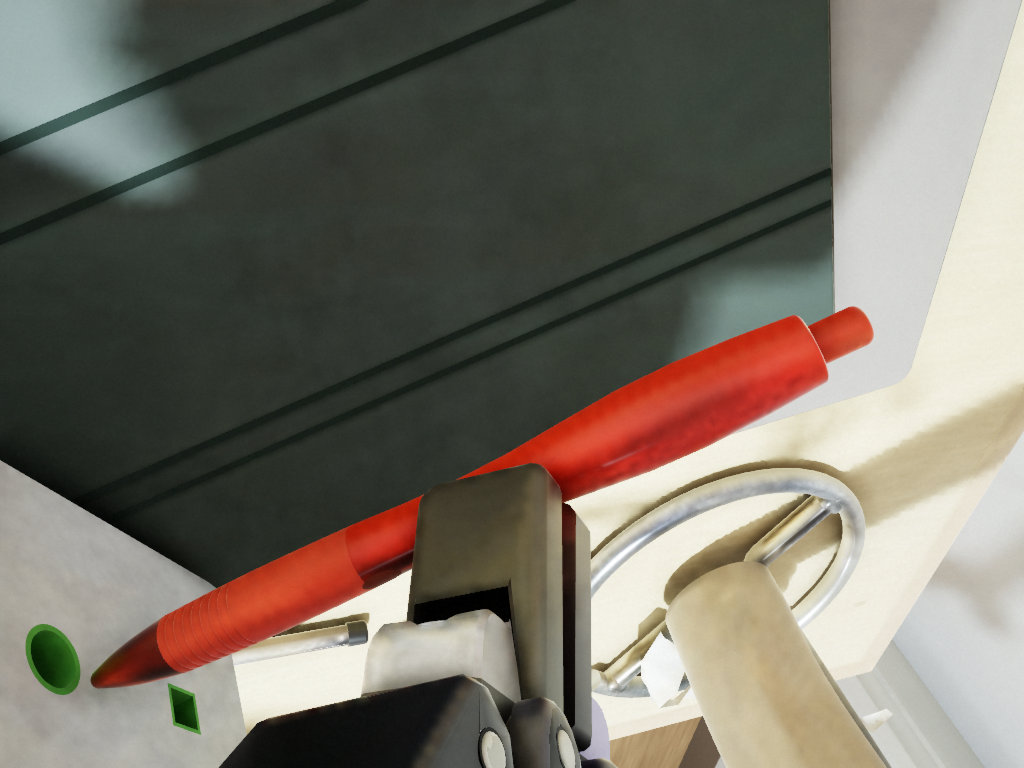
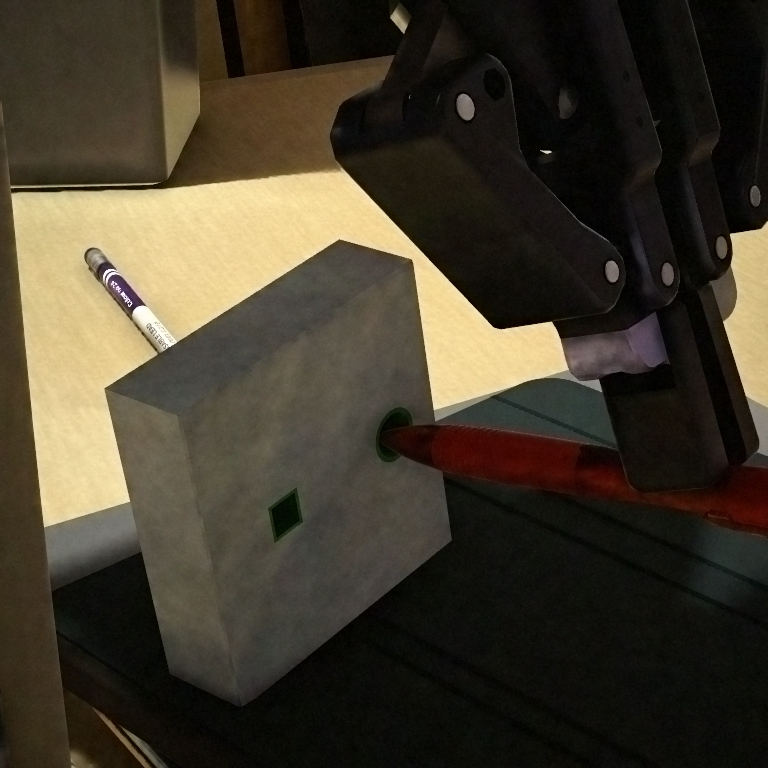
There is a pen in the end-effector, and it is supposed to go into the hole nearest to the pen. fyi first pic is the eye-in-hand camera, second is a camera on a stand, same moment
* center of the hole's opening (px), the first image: (53, 658)
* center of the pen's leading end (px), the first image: (95, 681)
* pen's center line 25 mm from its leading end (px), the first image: (211, 627)
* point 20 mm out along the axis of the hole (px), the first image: (152, 605)
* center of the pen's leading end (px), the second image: (383, 437)
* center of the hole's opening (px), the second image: (394, 434)
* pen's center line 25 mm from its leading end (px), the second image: (471, 451)
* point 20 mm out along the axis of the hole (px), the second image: (461, 457)
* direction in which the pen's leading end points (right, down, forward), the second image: [-0.78, -0.11, 0.61]
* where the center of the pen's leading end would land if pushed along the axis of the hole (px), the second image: (373, 434)
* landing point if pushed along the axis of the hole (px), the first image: (81, 688)

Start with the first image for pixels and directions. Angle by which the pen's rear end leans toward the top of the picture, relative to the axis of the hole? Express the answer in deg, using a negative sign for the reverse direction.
-3

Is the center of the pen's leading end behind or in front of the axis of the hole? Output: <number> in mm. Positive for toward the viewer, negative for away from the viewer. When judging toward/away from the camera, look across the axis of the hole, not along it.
-3.3

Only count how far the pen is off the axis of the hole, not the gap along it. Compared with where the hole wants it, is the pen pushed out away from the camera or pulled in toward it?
Pushed out

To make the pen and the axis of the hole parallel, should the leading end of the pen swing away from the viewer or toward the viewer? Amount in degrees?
8° toward

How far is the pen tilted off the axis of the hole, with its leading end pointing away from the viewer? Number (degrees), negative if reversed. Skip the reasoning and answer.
8

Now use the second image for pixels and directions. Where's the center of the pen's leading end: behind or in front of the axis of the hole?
in front
